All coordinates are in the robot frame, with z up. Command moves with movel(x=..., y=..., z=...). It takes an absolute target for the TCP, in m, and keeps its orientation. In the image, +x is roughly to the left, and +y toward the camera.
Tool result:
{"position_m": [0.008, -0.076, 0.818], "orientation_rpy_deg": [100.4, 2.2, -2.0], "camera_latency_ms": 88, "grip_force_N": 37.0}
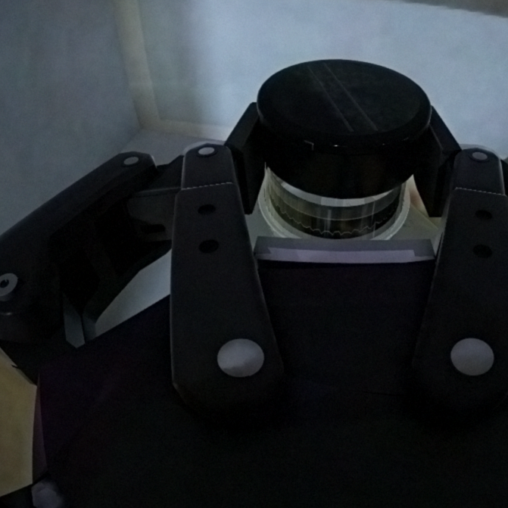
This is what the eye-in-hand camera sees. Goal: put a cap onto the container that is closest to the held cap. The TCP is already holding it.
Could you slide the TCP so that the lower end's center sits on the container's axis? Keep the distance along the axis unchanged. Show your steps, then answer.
Now at [0.008, -0.076, 0.818]
Move by [0.001, 0.004, 0.000]
x: 0.008 + 0.001 = 0.009
y: -0.076 + 0.004 = -0.072
z: 0.818 + 0.000 = 0.818
Answer: movel(x=0.009, y=-0.072, z=0.818)

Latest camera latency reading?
88 ms
